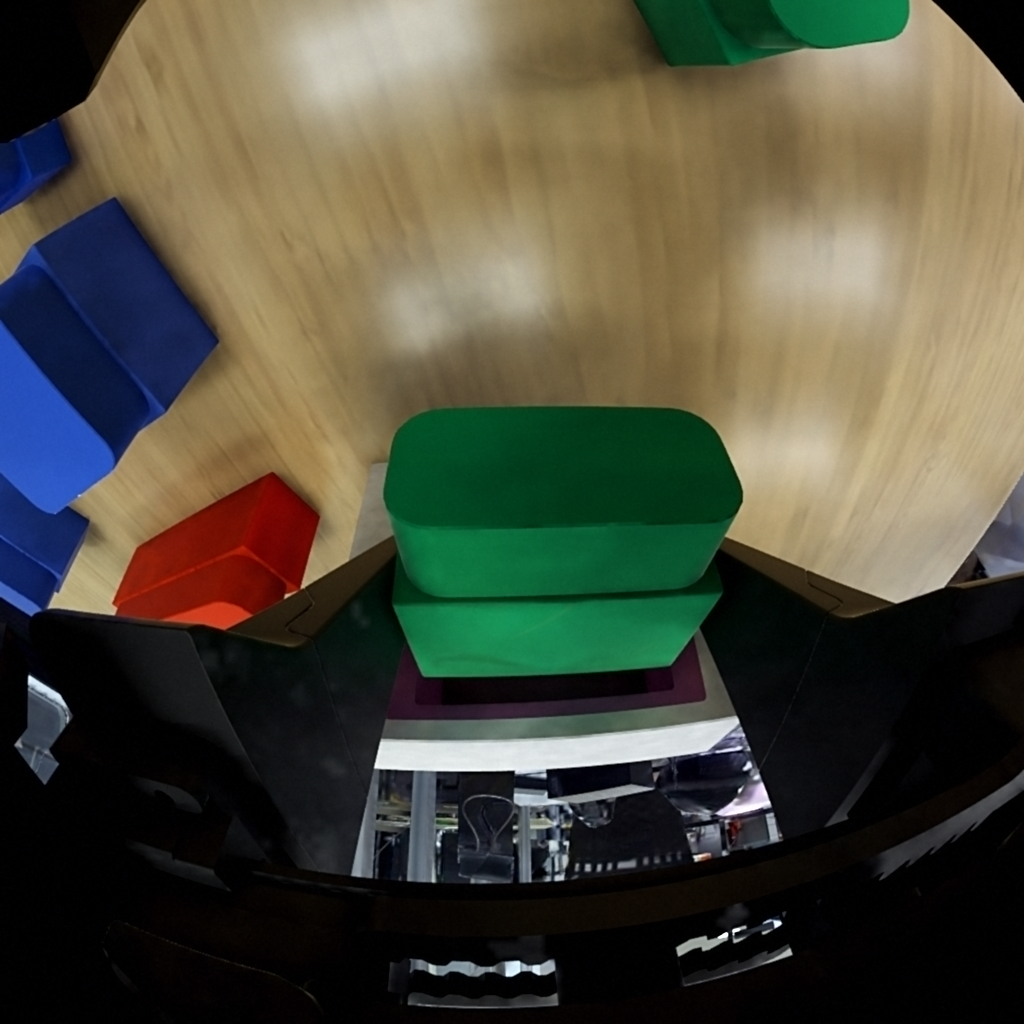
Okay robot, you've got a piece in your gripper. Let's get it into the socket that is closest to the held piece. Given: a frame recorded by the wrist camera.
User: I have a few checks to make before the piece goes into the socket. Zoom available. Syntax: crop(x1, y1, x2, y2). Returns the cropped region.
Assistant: crop(300, 390, 730, 820)
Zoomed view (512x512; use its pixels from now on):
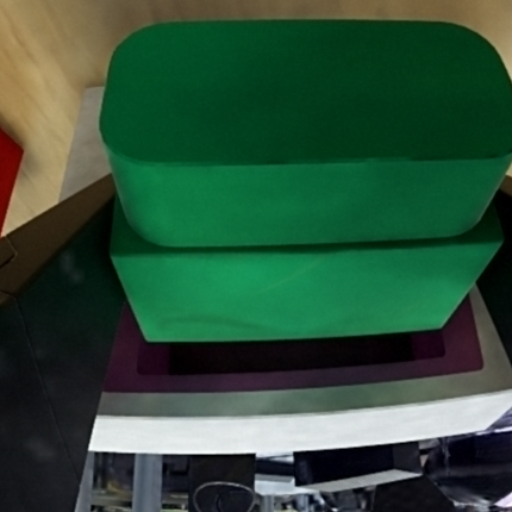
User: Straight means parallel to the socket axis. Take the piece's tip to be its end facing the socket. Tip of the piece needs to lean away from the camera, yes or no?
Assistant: No
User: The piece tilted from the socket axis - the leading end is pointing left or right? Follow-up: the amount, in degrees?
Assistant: 5° left
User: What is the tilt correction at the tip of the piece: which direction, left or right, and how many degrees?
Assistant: Right, 5°
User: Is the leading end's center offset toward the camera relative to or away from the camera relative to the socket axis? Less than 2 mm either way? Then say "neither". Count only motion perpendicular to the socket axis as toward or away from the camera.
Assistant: away
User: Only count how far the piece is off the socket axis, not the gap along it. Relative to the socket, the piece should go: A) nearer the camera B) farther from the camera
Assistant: A
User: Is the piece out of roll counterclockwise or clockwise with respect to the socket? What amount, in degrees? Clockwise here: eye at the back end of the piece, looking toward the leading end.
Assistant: 1° counterclockwise
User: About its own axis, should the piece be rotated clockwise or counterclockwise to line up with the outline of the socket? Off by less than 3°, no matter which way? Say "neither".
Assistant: neither
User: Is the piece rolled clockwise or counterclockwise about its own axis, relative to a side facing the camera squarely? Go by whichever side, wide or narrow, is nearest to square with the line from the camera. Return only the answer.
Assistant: counterclockwise
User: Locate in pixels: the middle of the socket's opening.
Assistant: (287, 297)
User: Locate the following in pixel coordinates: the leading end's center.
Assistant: (292, 272)
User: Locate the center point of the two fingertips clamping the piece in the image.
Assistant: (290, 194)
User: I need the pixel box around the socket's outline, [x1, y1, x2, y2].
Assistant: [136, 222, 446, 374]
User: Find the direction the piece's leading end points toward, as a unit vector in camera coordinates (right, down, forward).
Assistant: [-0.01, 0.63, 0.78]
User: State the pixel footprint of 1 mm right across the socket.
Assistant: 4.5
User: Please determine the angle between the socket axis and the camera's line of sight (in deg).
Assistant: 26
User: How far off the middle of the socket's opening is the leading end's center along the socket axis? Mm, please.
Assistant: 5 mm
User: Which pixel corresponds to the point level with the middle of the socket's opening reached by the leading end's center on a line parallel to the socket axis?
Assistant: (292, 283)
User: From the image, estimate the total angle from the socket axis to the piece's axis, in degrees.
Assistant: 5
